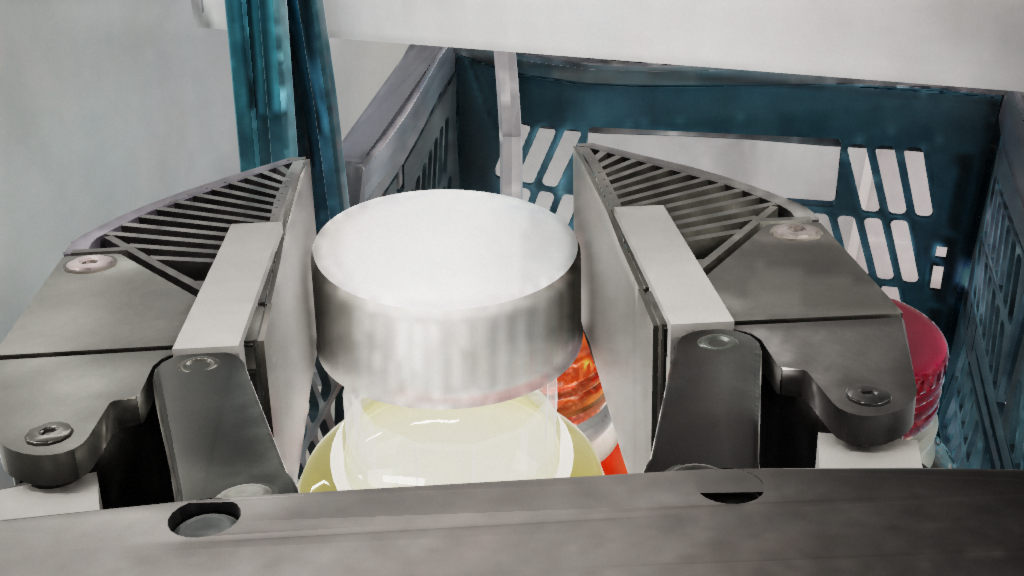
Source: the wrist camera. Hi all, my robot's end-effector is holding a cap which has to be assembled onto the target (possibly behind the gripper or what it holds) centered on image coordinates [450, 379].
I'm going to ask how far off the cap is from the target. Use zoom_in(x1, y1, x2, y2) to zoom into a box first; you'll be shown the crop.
zoom_in(230, 110, 670, 550)
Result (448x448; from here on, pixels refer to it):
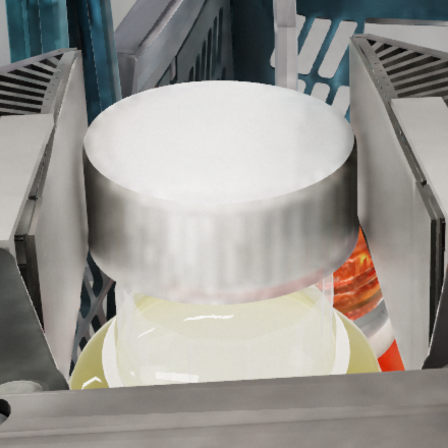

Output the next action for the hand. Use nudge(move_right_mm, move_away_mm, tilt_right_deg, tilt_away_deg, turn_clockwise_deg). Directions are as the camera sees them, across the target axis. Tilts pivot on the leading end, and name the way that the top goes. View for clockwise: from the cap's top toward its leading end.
nudge(0.0, 3.8, 0, -6, 0)

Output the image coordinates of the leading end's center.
[223, 230]

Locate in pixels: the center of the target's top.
[224, 274]

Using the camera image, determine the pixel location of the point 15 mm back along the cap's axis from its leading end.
[220, 138]

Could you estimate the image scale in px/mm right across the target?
6.5

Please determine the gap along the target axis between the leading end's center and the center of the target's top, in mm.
11.0 mm

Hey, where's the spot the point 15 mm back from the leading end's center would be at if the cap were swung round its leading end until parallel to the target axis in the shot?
[221, 143]

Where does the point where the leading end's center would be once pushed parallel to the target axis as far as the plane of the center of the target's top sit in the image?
[224, 289]

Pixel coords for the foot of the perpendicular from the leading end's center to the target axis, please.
[223, 216]
